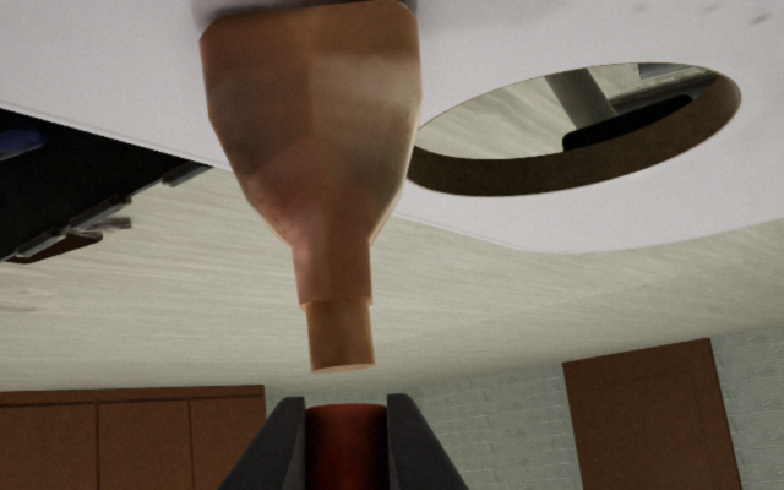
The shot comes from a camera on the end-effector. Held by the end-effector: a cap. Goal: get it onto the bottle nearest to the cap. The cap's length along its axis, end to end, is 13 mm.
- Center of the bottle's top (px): (343, 368)
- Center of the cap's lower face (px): (346, 407)
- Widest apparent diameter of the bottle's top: 64 px
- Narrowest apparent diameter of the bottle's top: 6 px
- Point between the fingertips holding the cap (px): (347, 428)
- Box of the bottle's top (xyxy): [311, 364, 375, 373]
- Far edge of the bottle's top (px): (343, 372)
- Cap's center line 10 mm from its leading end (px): (347, 480)
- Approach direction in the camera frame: [-0.11, -0.96, 0.25]
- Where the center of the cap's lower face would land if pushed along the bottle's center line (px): (342, 368)

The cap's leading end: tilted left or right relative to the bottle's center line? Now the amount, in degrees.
Right, 4.8°

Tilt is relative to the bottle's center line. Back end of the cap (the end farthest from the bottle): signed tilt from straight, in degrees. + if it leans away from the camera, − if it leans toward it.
-2.9°

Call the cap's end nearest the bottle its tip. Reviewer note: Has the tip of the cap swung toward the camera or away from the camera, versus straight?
The tip has swung 2.9° away from the camera.
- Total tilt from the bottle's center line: 5.6°
